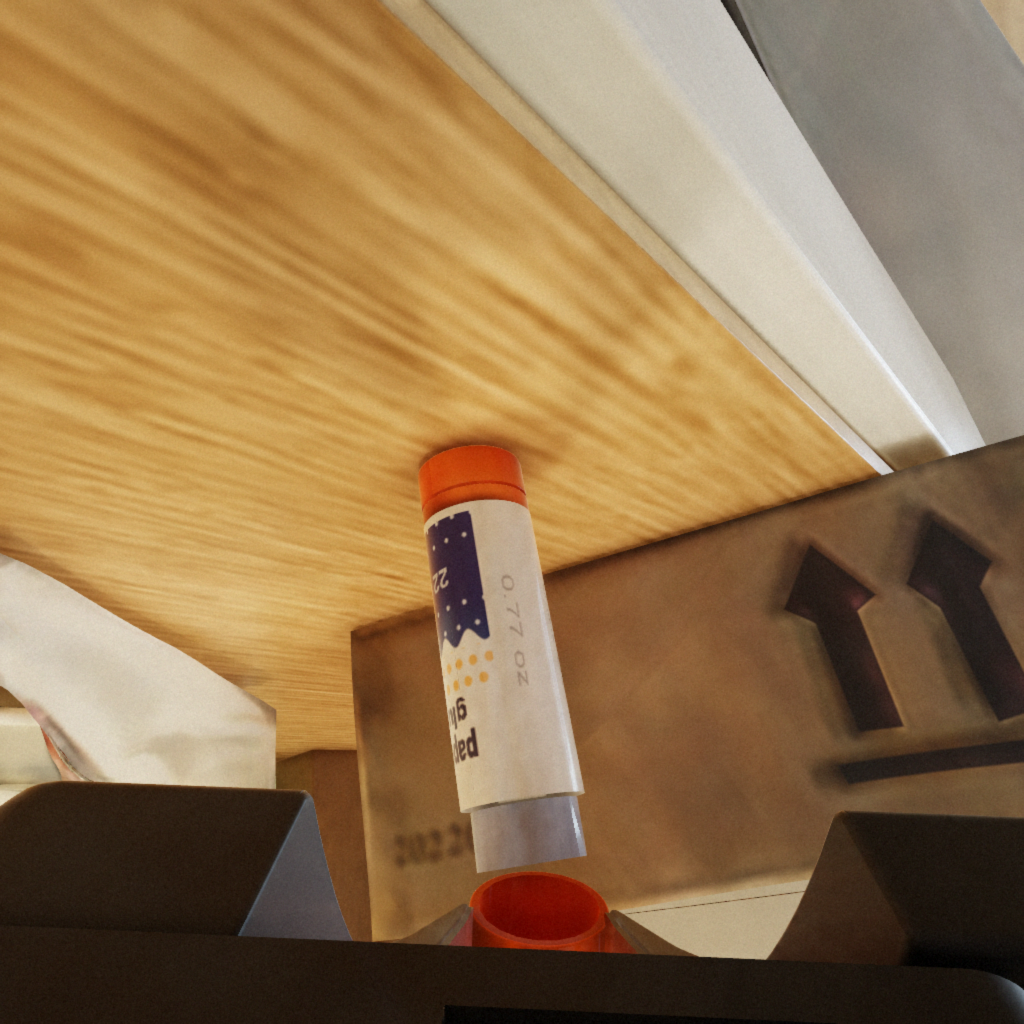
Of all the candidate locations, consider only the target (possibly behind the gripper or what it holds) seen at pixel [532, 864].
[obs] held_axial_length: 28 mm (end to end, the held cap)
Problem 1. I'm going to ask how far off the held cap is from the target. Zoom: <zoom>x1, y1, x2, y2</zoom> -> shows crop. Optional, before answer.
<zoom>400, 794, 630, 1024</zoom>
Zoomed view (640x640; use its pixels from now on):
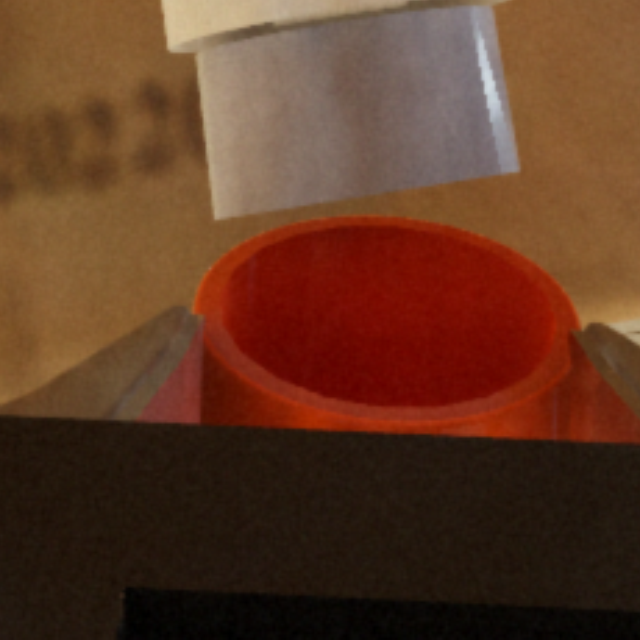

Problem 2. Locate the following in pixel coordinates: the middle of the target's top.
[368, 195]

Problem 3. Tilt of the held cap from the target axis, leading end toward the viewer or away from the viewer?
Toward

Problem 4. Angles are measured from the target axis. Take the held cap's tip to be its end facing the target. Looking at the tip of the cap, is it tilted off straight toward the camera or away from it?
Toward

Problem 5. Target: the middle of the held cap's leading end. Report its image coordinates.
[387, 309]

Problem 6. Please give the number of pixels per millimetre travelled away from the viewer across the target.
0.0

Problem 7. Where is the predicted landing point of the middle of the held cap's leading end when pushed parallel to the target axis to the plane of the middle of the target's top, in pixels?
[371, 195]

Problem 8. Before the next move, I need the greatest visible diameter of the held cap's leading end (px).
389 px

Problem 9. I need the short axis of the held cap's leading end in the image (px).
209 px

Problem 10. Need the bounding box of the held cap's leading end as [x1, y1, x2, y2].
[194, 213, 582, 424]

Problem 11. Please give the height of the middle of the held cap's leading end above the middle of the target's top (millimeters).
7 mm

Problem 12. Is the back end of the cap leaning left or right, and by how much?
Left, 11°

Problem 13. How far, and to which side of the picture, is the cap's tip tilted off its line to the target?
11° to the right

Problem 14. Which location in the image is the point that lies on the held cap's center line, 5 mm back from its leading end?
[384, 380]
